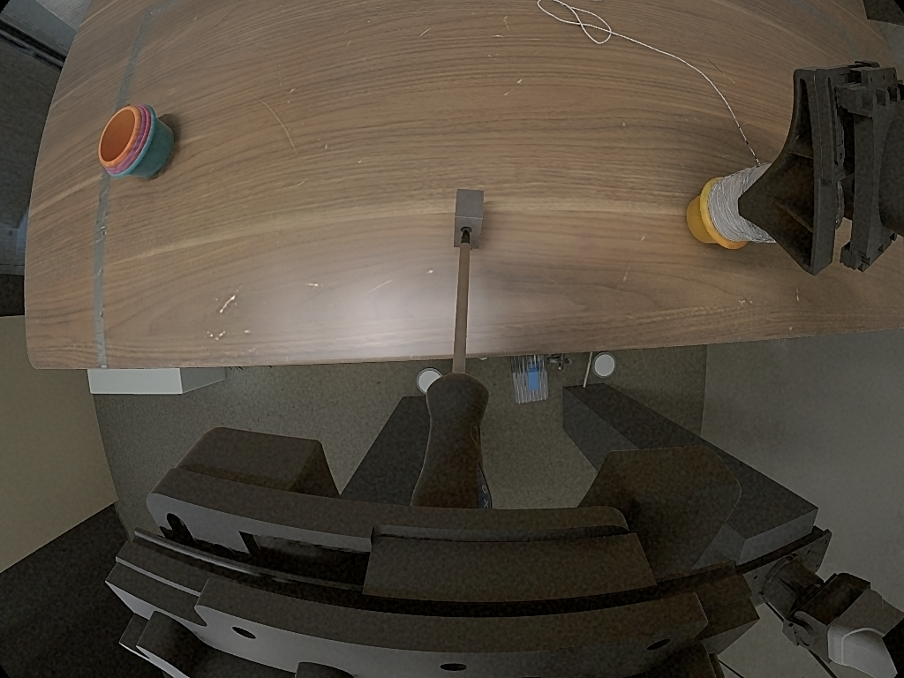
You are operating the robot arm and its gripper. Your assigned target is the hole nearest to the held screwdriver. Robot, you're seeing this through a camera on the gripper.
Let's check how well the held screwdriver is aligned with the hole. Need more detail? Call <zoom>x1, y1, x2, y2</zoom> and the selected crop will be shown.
<zoom>410, 190, 510, 290</zoom>
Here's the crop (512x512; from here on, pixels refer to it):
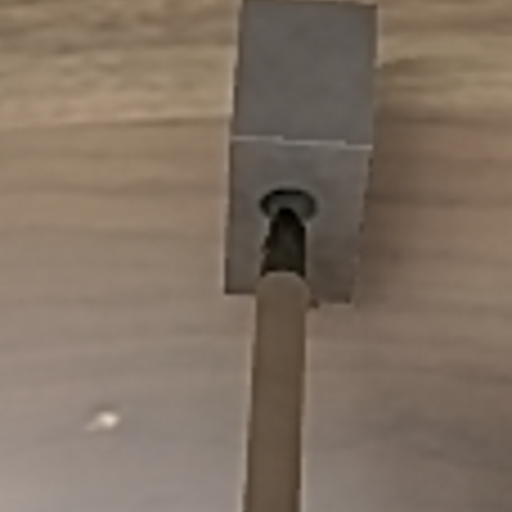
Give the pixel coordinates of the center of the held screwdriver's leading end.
(286, 210)
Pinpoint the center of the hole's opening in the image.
(288, 205)
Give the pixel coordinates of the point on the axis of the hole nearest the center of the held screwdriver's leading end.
(288, 207)
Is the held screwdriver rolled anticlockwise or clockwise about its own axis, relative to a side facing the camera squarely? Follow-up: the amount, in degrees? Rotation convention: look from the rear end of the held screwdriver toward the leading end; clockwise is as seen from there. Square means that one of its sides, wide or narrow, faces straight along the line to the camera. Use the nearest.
Can't tell exactly from this view: probably between 20° clockwise and 15° anticlockwise. I'd look again from closer, or from another side.
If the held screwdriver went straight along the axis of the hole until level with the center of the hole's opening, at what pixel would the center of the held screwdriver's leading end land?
(286, 208)
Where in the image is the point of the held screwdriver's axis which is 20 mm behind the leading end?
(279, 325)
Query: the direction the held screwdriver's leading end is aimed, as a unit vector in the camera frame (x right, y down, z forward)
[0.06, -0.85, 0.53]
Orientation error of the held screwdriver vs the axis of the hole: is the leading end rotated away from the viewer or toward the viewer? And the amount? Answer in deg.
10° away
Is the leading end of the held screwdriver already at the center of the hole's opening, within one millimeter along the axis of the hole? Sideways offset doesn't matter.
yes
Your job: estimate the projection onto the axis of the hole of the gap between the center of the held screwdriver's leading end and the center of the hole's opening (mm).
0.2
